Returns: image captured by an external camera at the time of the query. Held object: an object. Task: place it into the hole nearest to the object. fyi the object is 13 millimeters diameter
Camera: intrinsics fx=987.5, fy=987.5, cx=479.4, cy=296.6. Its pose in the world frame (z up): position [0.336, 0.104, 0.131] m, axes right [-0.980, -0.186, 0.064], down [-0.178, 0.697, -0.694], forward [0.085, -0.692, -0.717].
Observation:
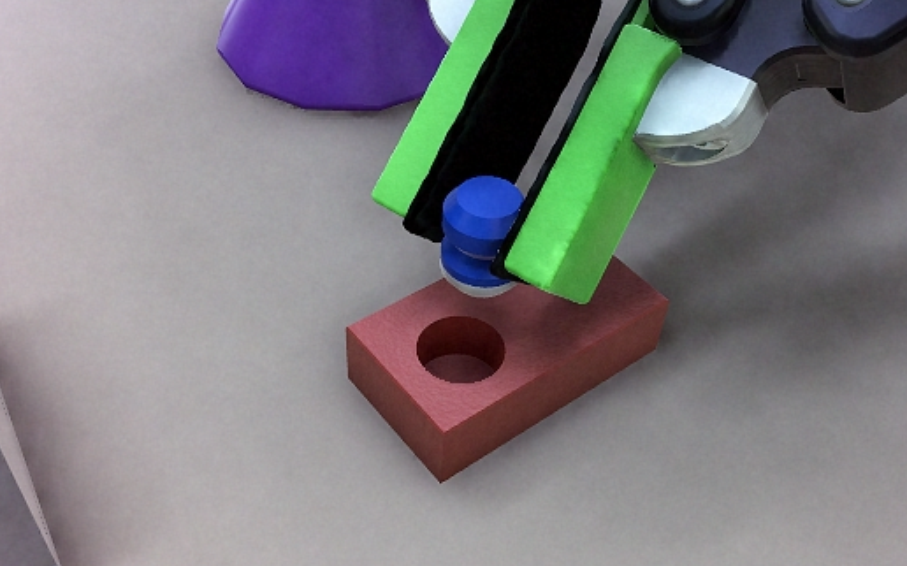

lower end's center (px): (481, 276)
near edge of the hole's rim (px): (457, 383)
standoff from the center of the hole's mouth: 10.7 mm
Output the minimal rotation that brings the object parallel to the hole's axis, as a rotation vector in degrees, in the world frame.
[0, 0, 0]
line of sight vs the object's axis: 46°
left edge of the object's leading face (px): (443, 272)
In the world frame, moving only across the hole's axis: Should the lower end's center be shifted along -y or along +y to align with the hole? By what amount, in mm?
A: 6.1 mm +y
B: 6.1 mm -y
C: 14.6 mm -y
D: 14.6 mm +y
A
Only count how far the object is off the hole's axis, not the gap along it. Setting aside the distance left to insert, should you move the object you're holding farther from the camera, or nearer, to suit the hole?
Nearer
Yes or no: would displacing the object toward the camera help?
Yes
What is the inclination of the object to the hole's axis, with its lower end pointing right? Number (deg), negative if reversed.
0
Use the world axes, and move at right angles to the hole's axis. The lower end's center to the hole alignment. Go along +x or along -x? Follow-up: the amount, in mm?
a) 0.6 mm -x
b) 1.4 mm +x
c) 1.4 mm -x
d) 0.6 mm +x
b
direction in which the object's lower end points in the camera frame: [-0.07, 0.70, 0.71]
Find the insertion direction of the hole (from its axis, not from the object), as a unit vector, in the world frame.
[0.00, 0.00, -1.00]
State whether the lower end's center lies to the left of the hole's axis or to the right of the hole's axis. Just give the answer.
right
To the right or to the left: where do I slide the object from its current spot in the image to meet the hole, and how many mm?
To the left, 2.2 mm
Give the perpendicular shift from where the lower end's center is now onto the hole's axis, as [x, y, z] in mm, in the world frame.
[1.4, 6.1, 0.0]
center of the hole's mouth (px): (460, 348)
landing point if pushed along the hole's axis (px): (477, 322)
